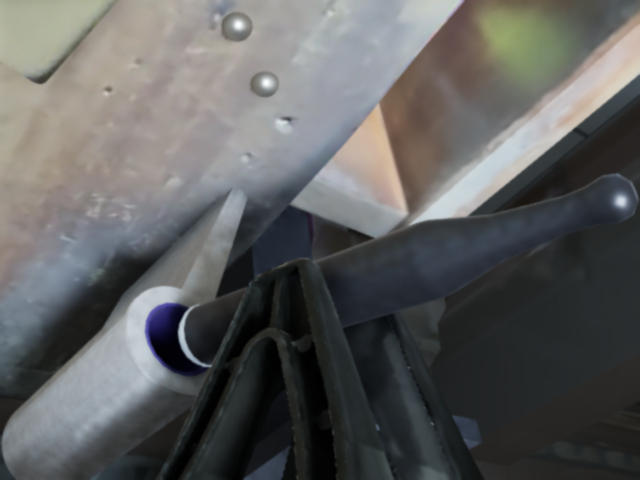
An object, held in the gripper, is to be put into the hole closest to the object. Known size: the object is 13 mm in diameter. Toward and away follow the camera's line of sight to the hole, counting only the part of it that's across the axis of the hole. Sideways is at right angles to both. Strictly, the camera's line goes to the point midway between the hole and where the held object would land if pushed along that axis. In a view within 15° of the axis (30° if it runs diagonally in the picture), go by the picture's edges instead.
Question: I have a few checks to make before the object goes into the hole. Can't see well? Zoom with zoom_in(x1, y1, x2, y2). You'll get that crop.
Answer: zoom_in(50, 160, 370, 480)
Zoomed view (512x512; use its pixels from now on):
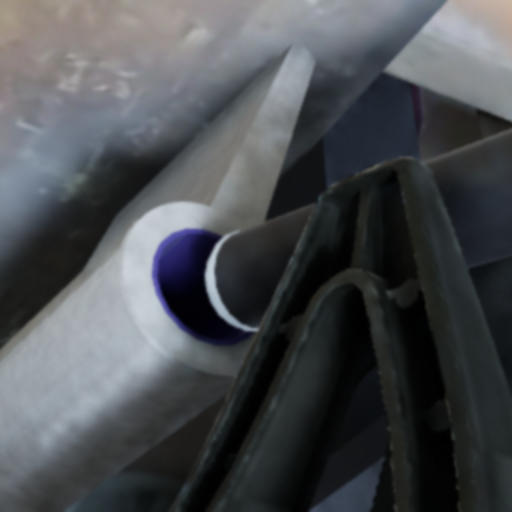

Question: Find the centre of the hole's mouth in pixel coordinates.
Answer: x=209, y=285

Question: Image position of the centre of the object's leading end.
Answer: x=235, y=285

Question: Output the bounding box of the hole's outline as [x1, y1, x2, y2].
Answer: [157, 233, 258, 339]

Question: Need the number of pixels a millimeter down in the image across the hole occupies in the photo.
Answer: 7.5

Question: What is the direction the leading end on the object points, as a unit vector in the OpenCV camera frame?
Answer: [-0.75, 0.30, 0.58]

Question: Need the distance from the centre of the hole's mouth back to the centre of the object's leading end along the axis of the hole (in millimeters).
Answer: 4.4 mm

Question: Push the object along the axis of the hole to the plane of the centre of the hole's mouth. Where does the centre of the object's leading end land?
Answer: x=217, y=300

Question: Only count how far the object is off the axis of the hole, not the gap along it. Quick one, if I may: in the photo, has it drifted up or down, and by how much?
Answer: Down, 2.1 mm

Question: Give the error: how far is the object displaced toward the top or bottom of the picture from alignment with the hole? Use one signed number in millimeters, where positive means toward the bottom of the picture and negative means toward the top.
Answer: +2.1 mm

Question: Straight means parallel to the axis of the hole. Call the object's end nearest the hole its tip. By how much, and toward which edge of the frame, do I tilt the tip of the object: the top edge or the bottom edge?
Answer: 13.8° toward the bottom edge

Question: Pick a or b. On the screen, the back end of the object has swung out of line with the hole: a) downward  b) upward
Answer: a
